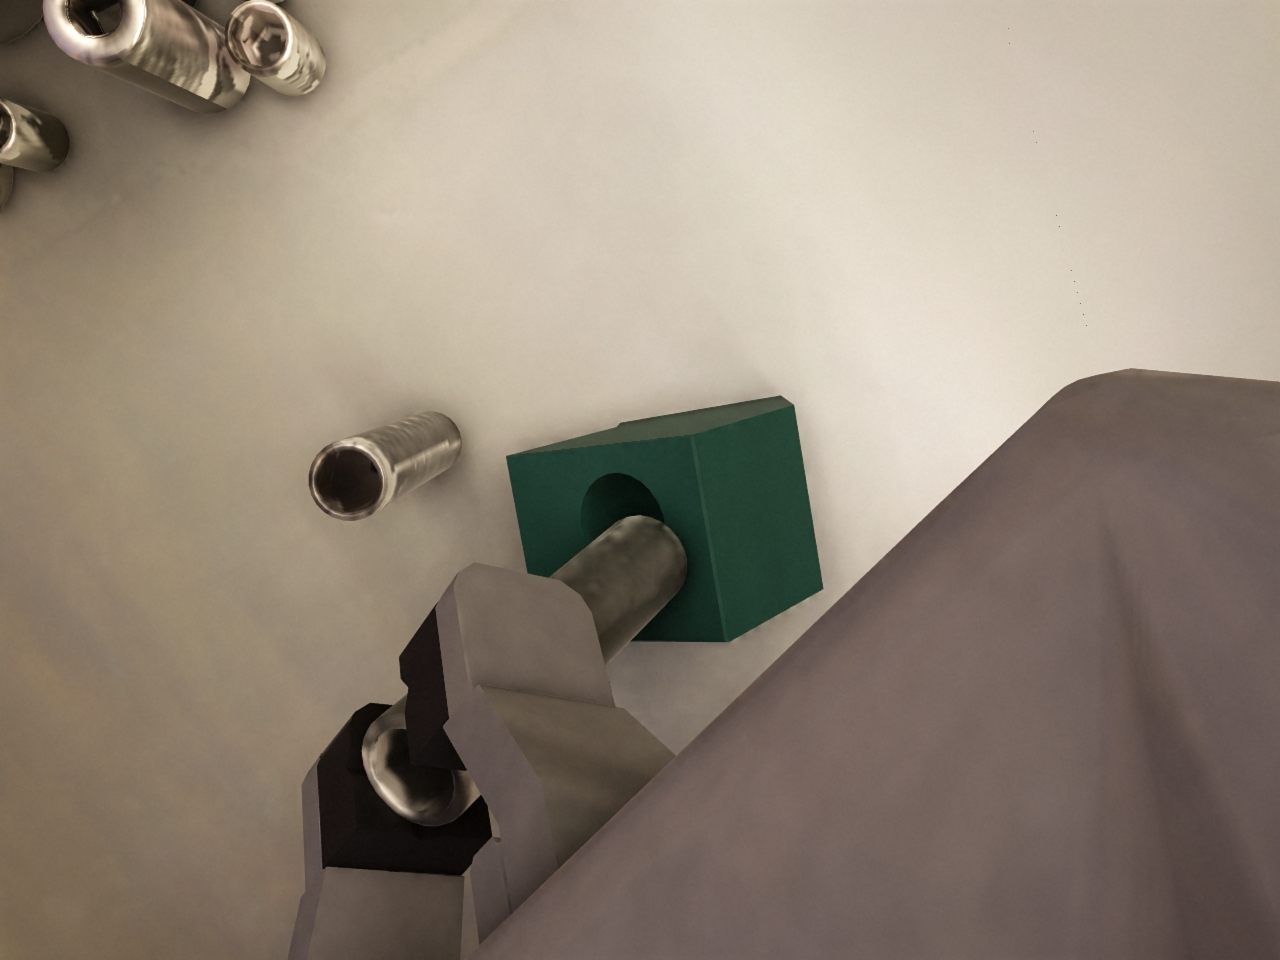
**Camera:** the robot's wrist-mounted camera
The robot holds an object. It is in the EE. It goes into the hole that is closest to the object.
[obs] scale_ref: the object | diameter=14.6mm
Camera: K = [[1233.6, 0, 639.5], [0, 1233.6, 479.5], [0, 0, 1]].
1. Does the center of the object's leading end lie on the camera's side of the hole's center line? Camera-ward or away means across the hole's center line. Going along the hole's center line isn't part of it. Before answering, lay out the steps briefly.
Leading end at (646,557), hole at (622,525)
Gap along the axis ≈ 2.8 mm
Pushed straight in, it lands at (657,552)
Its miss has a component of 22.7 px towards the camera
Scale that way ≈ 4.9 px/mm
Offset = 22.7 / 4.9 = 4.6 mm
Final answer: yes
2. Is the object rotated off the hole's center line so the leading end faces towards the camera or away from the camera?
away
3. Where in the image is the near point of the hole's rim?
(661,509)
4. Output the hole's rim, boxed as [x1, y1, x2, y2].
[580, 472, 665, 577]
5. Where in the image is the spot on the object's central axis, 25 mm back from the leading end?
(571,626)
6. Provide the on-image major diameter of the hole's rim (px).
107
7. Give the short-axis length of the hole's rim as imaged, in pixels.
82
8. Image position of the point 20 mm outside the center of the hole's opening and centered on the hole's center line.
(542,555)
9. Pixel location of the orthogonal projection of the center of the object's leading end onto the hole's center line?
(611,529)
